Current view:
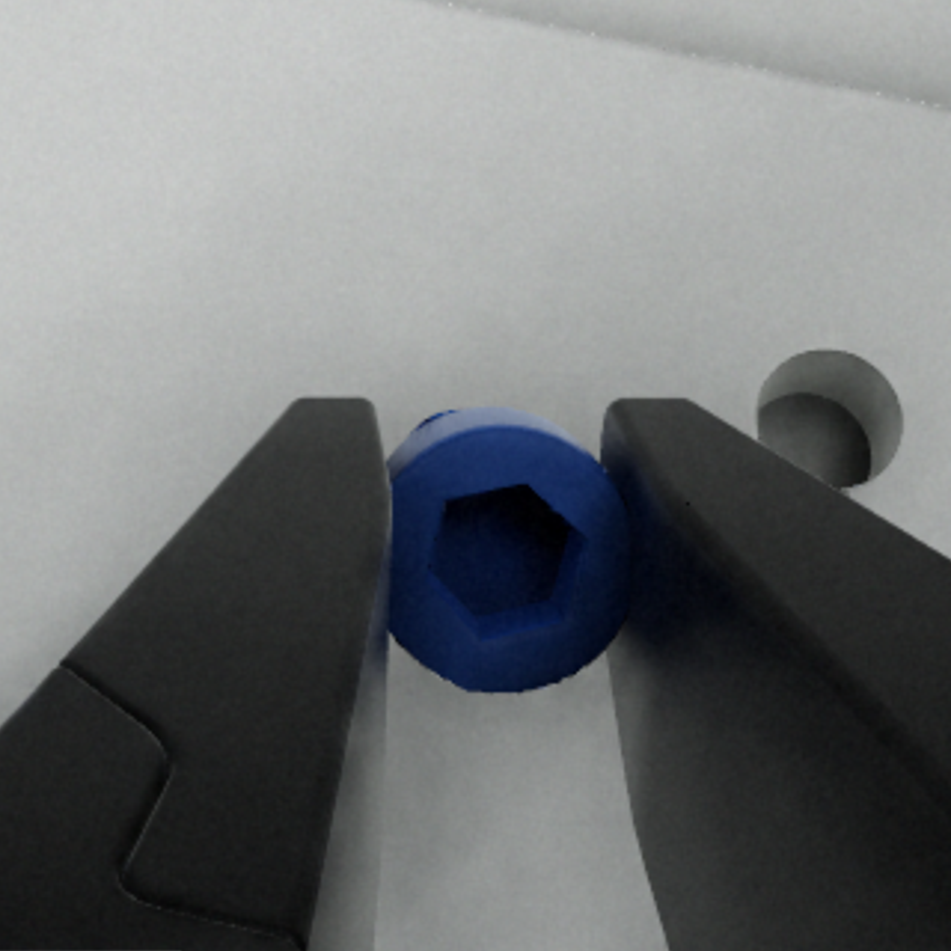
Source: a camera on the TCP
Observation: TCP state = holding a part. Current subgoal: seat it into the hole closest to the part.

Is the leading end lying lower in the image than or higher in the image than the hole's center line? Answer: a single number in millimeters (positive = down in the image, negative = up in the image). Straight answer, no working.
5.0

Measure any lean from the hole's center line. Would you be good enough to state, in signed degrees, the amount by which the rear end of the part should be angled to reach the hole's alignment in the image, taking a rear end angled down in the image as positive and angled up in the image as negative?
-17°

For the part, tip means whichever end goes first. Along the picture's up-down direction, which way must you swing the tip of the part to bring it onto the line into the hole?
Downward

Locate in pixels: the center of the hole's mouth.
(828, 419)

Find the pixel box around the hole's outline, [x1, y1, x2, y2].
[756, 351, 901, 488]

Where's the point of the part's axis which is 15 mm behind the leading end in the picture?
(481, 514)

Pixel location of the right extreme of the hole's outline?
(901, 417)

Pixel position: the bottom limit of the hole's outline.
(834, 489)

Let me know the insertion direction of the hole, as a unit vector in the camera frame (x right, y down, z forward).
[0.15, 0.30, 0.94]

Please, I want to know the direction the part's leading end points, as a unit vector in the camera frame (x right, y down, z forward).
[0.04, 0.01, 1.00]

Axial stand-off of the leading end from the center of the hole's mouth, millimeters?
Hard to tell from nearly end-on: probably 10 to 25 mm. A side view would settle it.

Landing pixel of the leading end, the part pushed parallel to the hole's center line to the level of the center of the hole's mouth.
(469, 504)
